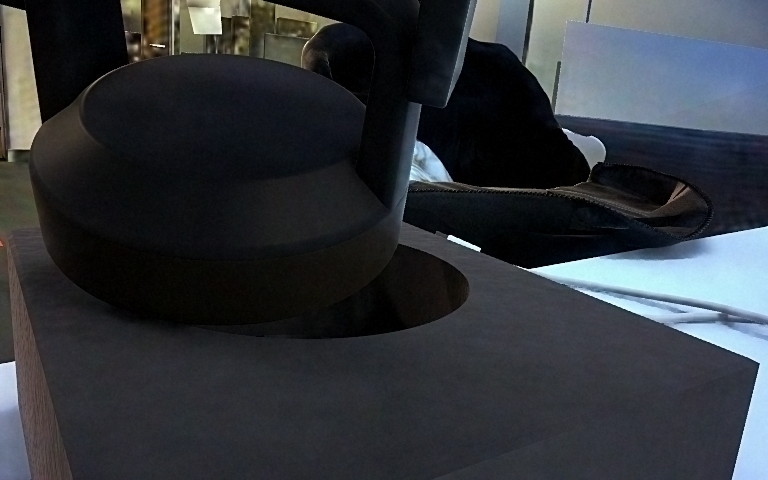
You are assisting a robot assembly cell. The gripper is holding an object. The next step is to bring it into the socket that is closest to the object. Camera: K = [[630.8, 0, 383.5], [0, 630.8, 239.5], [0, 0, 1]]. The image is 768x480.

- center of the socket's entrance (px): [299, 270]
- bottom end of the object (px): [231, 207]
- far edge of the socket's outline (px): [293, 229]
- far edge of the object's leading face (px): [241, 129]
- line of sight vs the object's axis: 55.9 degrees
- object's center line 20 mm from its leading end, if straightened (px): [233, 116]
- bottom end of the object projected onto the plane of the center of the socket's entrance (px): [230, 269]
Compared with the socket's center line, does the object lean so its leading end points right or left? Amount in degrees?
left, 0.7 degrees
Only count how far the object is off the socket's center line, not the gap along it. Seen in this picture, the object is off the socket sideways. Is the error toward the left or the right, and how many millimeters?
Toward the left, 15.6 mm
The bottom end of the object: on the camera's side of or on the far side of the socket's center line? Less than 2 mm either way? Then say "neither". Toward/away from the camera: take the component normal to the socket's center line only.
neither
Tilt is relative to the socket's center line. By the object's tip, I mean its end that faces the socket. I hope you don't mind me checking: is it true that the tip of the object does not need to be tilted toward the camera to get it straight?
No
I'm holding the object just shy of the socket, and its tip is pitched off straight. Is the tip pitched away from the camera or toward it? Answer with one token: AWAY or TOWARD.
AWAY
